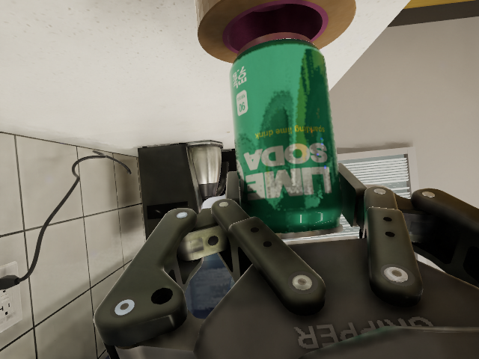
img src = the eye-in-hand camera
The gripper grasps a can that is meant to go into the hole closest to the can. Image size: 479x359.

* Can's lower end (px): (274, 56)
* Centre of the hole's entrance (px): (274, 33)
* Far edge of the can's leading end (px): (276, 74)
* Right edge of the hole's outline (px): (322, 24)
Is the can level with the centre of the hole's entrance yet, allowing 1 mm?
No
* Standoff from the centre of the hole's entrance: 16 mm
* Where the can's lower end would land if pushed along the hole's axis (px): (271, 29)
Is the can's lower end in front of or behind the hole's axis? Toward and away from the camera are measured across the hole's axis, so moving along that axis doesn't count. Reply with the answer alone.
In front
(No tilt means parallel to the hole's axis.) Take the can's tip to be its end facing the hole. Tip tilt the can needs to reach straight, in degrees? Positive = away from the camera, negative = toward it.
-6°
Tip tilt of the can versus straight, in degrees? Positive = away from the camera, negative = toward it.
+6°
